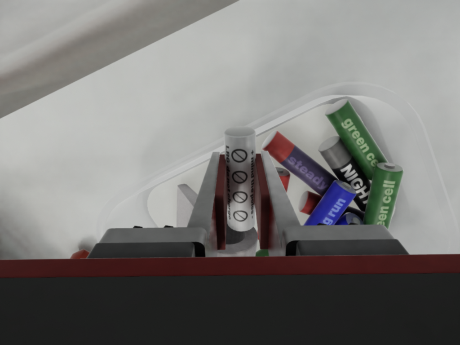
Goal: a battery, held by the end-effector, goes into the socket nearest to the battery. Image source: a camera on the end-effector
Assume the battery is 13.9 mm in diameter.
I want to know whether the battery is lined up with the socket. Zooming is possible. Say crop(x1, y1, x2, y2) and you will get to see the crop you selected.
crop(190, 140, 340, 290)
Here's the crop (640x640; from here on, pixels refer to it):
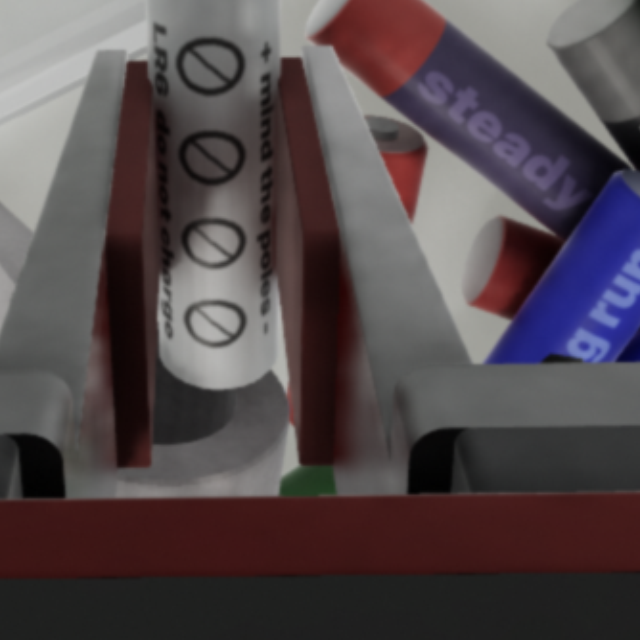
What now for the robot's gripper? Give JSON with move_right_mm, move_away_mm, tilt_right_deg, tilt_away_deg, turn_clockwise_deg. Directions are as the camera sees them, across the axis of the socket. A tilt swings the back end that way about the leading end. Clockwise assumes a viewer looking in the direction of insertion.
{"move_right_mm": -7.2, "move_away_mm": -0.3, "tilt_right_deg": 7, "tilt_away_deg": 2, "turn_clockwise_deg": 0}
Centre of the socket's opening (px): (155, 392)
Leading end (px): (219, 366)
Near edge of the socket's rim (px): (147, 444)
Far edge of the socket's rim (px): (161, 347)
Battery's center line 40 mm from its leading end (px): (213, 52)
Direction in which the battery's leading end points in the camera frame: [0.03, 0.90, 0.44]
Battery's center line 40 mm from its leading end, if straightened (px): (257, 49)
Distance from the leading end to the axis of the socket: 0.72 cm
